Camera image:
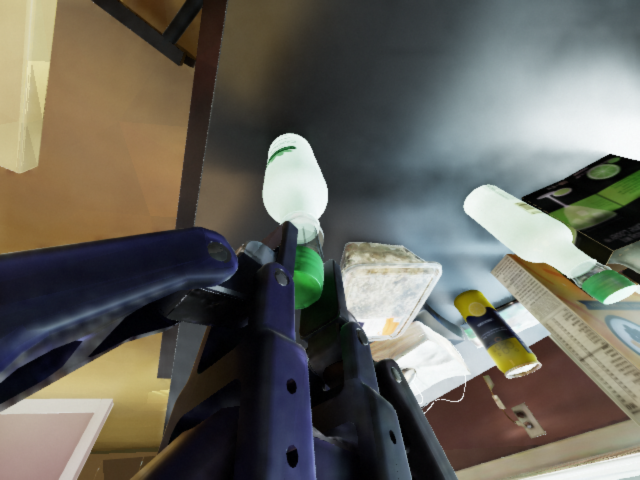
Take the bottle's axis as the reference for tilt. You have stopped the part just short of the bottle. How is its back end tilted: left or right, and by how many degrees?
Left, 8°
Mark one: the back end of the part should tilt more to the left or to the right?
right
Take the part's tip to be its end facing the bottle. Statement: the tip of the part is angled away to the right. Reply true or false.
true
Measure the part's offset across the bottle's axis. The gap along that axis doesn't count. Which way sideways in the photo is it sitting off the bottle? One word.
left
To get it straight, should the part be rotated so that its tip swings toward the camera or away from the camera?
Toward the camera
